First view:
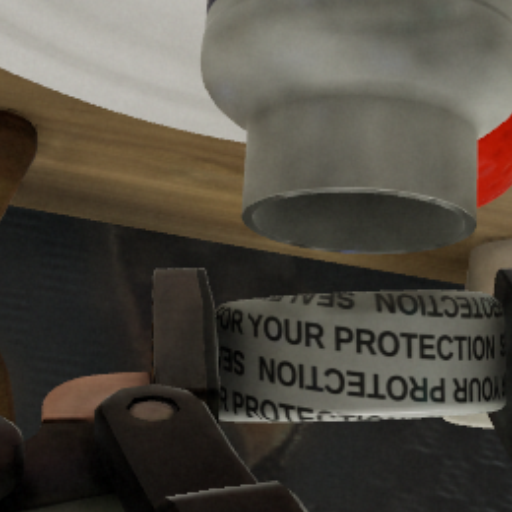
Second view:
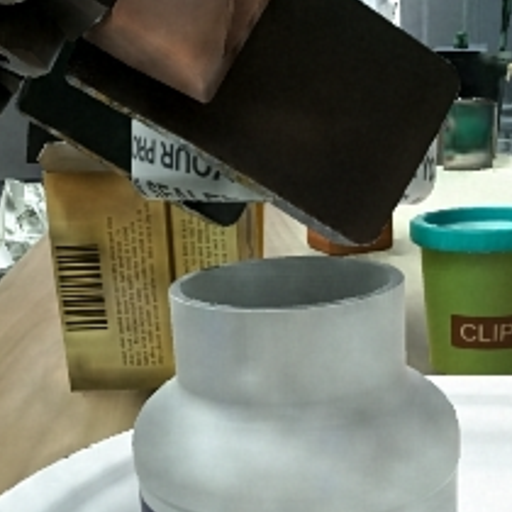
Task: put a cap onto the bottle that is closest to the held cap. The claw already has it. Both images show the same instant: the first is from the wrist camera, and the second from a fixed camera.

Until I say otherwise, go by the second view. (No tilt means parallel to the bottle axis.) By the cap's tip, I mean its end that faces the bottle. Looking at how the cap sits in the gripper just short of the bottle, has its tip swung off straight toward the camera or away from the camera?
Its tip has swung 9° toward the camera.
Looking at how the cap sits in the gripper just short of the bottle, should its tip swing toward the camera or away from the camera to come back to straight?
Its tip should swing 9° away from the camera.
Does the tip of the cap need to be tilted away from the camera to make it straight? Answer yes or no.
yes
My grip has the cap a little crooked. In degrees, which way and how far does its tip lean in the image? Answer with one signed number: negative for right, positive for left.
5°
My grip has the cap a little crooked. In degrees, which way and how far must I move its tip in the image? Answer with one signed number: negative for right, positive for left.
-5°
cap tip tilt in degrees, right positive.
-5
